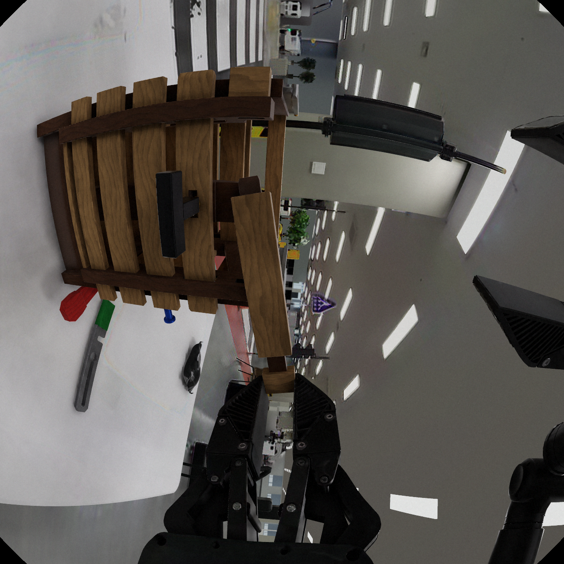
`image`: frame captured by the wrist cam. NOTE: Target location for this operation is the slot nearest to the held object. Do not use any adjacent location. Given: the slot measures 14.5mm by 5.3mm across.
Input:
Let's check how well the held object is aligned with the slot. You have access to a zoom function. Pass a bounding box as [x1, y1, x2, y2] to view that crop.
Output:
[170, 80, 340, 250]
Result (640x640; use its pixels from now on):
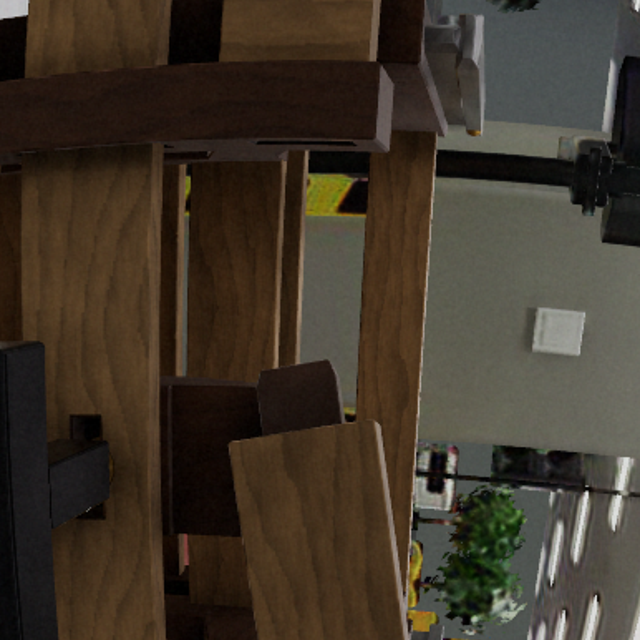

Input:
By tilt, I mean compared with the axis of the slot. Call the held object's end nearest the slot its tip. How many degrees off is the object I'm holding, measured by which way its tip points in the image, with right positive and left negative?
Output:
-9°

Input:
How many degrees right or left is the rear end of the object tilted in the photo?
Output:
9° right.

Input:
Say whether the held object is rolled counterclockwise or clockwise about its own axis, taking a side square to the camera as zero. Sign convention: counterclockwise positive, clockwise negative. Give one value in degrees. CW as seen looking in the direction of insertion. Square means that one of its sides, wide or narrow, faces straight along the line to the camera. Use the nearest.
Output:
+9

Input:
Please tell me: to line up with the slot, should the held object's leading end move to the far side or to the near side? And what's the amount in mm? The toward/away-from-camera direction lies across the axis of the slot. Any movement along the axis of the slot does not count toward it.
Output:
Can't tell exactly from this view: somewhere between 2 mm to the near side and 10 mm to the far side. I'd look again from closer, or from another side.

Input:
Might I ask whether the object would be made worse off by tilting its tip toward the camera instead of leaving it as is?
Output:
No

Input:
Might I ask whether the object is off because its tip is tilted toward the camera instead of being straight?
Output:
No

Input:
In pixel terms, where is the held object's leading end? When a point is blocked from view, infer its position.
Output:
(295, 365)

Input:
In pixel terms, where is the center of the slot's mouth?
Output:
(302, 142)

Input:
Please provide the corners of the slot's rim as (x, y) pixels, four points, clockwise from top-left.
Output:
(250, 141), (348, 141), (353, 145), (258, 144)

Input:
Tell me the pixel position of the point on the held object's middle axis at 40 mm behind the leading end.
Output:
(332, 624)

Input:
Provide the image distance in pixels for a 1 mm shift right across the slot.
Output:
6.7

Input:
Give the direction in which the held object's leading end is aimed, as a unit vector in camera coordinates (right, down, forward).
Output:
[-0.13, -0.95, -0.27]

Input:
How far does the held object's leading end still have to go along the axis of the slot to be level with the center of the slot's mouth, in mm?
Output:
35 mm

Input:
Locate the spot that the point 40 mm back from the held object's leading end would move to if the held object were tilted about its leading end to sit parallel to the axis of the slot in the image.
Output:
(290, 611)

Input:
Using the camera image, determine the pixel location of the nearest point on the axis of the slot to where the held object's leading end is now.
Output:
(292, 362)

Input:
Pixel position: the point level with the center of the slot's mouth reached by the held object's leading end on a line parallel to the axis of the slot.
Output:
(306, 139)
